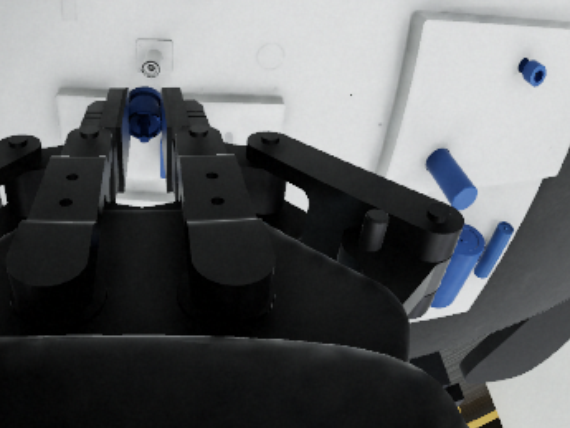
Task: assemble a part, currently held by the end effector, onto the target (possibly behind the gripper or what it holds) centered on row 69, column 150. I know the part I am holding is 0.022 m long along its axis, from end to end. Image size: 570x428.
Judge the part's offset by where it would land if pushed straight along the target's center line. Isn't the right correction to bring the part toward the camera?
No

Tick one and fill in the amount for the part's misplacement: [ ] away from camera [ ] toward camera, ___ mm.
Toward camera, 3.2 mm

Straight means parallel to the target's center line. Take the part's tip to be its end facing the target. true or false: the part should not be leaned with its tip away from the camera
false

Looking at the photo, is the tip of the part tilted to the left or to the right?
To the left.

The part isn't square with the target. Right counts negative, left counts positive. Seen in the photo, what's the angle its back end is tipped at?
-8.4°
